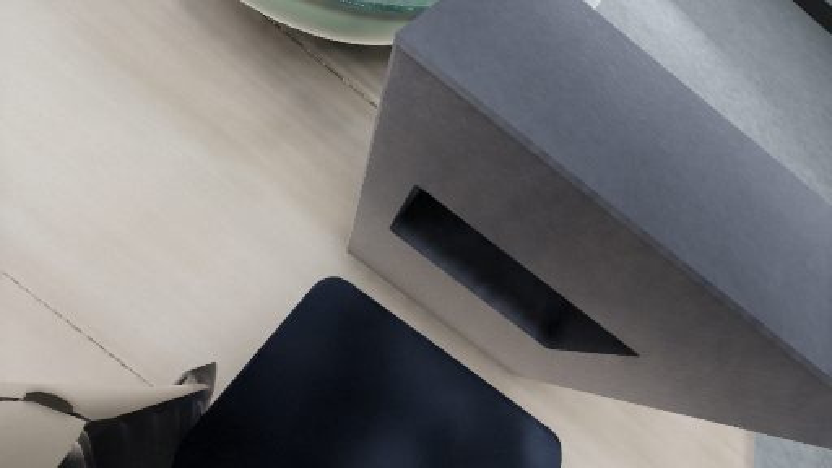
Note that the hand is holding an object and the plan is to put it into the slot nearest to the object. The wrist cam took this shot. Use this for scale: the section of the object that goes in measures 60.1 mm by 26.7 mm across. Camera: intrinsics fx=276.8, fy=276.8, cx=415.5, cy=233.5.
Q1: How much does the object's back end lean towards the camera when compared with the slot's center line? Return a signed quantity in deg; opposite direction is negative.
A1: -8

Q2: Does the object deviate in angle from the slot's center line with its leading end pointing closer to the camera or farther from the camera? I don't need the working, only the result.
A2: Closer

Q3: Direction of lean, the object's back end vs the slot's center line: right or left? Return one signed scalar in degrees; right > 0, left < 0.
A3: -2

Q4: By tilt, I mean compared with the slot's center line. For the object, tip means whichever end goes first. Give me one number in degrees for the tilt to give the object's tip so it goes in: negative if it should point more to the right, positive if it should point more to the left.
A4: +2°

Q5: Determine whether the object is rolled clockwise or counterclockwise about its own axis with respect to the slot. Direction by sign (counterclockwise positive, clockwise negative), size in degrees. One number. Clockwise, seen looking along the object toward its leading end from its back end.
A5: -4

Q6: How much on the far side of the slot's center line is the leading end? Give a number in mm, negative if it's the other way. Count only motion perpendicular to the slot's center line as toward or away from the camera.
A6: -1

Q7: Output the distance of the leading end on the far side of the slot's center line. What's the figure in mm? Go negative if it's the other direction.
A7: -1

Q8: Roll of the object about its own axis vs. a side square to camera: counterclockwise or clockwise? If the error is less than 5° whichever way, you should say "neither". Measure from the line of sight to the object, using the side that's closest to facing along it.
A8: Clockwise

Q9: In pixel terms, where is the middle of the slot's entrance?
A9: (494, 282)

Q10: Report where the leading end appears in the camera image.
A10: (434, 344)

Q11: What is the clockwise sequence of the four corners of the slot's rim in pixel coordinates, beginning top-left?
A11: (415, 183), (642, 357), (548, 349), (388, 229)

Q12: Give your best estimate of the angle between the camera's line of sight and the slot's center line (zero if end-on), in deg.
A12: 65°

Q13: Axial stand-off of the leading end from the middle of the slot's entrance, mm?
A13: 21 mm

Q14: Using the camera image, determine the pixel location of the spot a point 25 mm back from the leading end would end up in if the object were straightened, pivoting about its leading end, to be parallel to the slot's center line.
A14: (368, 463)

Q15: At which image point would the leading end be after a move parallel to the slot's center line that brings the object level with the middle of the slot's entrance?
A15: (475, 270)

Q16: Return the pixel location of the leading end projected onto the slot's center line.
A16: (456, 359)
